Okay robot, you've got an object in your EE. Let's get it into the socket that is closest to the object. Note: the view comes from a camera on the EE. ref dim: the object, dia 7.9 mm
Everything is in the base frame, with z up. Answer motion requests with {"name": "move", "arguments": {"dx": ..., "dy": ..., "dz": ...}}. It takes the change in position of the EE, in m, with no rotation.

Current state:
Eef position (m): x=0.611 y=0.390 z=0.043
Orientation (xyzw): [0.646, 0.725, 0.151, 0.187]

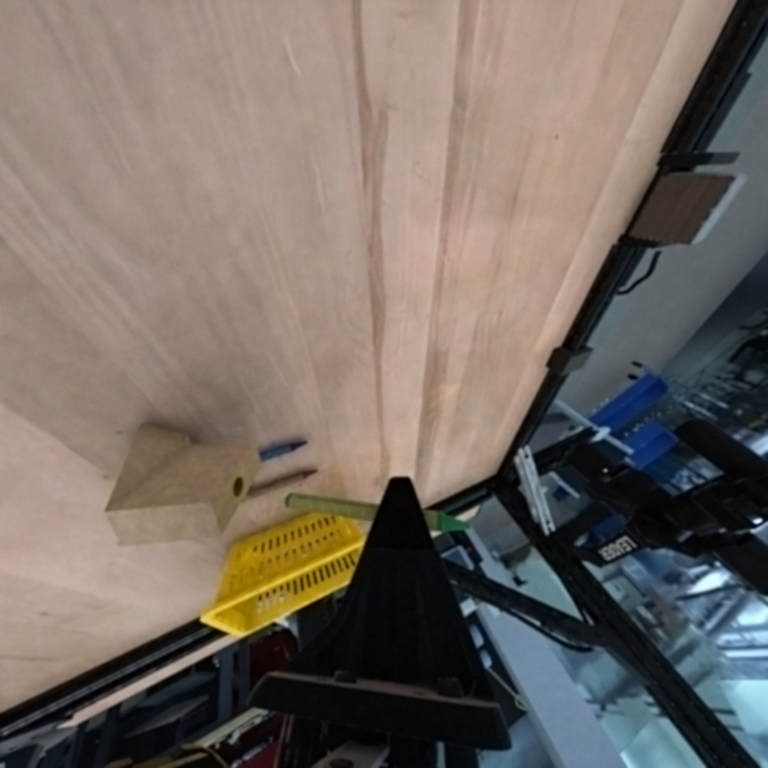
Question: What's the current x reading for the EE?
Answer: 0.611
